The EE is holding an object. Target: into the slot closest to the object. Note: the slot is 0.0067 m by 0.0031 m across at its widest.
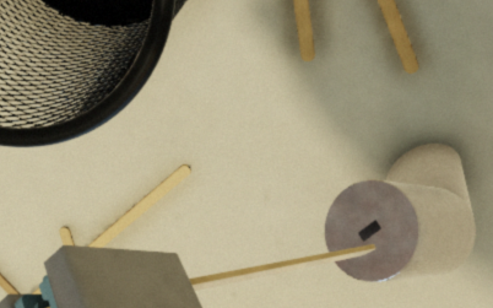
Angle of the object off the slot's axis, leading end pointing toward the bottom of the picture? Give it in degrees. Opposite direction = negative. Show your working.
Leading end at (369, 249)
50 mm back along its center line: (265, 270)
If it were straight, that would be at (258, 252)
The difference has a component of 18.1 px toward the bottom of the picture
At about 4.94 px/mm, that's 18.1 / 4.94 = 3.7 mm
Its back end leans asin(3.7 / 50) = 4° that way, so its leading end points toward the top of the picture
Final answer: -4
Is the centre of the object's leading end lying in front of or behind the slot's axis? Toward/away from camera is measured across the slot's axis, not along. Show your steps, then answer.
Leading end at (369, 249), slot at (369, 230)
Gap along the axis ≈ 23.1 mm
Pushed straight in, it lands at (407, 248)
Its miss has a component of 38.1 px toward the viewer
Scale that way ≈ 3.38 px/mm
Offset = 38.1 / 3.38 = 11.3 mm
Final answer: In front
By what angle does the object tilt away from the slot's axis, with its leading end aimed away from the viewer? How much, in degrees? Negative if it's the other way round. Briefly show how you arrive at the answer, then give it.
If it were straight, the object would be seen about 26° from end-on
It's seen about 25° from end-on
Its back end leans 26 - 25 = 1° toward the viewer, so its leading end points away from the viewer
Final answer: 1
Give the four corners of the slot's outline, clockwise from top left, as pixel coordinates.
(357, 232), (375, 219), (381, 228), (363, 241)
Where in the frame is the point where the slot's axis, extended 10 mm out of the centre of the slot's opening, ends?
(353, 230)
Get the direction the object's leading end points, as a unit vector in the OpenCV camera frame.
[0.63, -0.07, 0.77]
